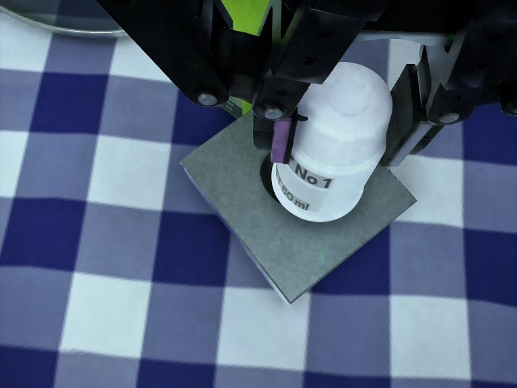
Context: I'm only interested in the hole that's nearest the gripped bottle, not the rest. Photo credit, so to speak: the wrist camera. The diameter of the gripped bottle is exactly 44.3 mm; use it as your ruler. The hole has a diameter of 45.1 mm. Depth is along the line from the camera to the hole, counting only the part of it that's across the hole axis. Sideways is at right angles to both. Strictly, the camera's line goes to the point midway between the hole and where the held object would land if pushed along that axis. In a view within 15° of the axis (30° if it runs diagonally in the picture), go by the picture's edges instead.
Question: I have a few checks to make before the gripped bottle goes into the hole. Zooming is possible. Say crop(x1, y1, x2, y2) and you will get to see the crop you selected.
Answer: crop(190, 40, 450, 300)
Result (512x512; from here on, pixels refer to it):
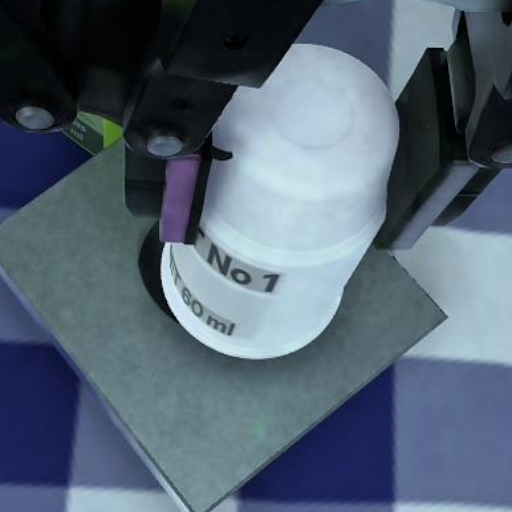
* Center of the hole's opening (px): (225, 250)
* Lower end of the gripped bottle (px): (251, 272)
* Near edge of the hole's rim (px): (195, 331)
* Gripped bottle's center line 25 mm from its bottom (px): (268, 228)
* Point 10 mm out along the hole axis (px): (229, 237)
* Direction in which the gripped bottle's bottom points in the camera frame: [-0.02, 0.35, 0.94]
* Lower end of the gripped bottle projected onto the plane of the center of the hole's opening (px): (248, 279)
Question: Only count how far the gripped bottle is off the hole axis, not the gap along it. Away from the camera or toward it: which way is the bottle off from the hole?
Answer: toward
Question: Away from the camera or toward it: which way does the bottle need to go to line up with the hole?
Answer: away
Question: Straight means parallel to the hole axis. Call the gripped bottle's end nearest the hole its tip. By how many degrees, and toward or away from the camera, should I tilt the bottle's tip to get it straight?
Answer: 6 degrees, away from the camera.
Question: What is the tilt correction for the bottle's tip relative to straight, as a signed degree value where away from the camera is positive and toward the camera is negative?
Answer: +6°
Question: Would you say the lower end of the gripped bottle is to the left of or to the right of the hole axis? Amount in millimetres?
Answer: Right, 8 mm
